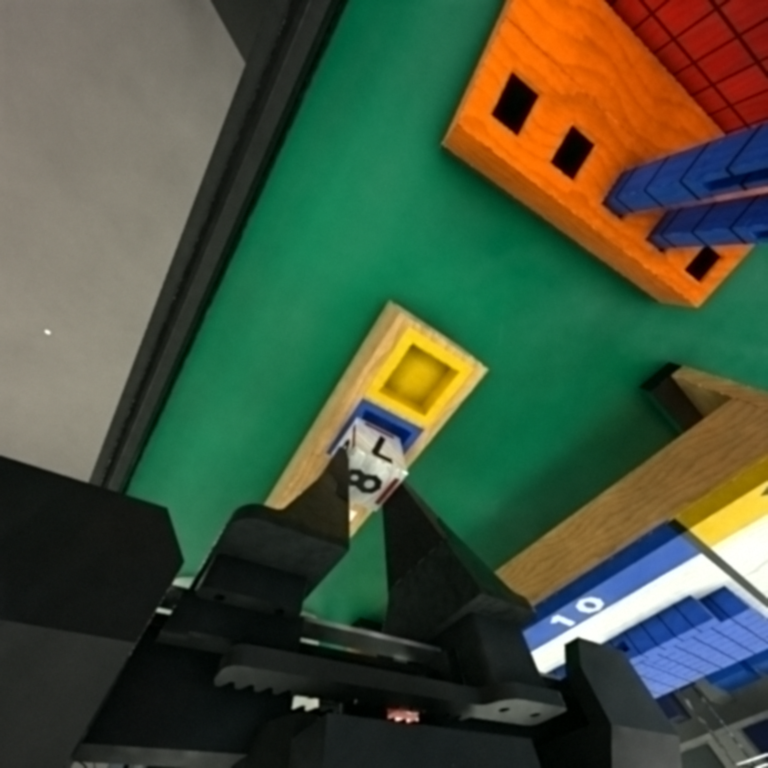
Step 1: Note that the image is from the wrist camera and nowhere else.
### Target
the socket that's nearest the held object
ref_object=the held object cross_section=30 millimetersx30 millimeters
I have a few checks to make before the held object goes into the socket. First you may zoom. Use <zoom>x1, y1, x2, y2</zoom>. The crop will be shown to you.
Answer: <zoom>280, 360, 460, 540</zoom>
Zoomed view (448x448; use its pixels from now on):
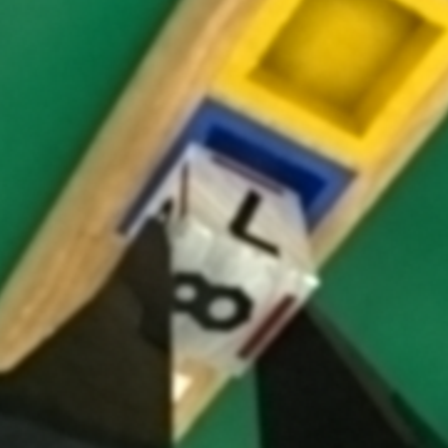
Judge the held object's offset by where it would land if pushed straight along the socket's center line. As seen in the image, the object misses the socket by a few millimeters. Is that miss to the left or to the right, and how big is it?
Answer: To the left, 5.8 mm
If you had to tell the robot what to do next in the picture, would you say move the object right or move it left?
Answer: I'd say move it right.
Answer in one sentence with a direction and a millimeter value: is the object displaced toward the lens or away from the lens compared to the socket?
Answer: It is displaced 2.0 mm away from the lens.
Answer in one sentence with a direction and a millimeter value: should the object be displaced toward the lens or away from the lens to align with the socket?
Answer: It should be displaced 2.0 mm toward the lens.
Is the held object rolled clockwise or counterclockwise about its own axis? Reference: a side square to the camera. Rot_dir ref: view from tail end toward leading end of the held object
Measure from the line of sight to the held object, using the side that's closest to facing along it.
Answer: clockwise
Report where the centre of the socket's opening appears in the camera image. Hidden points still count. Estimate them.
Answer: (236, 202)
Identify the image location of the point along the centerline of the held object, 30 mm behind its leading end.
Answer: (216, 306)
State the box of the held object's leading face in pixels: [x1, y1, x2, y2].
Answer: [128, 140, 298, 278]
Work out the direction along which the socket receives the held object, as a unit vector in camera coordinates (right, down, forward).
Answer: [-0.09, -0.42, 0.90]
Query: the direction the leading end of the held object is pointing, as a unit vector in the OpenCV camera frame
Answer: [-0.08, -0.40, 0.91]
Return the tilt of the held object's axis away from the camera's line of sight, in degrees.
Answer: 37°
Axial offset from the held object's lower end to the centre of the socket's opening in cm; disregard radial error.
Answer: 0.10 cm
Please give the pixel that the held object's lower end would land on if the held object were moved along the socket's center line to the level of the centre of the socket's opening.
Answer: (213, 211)
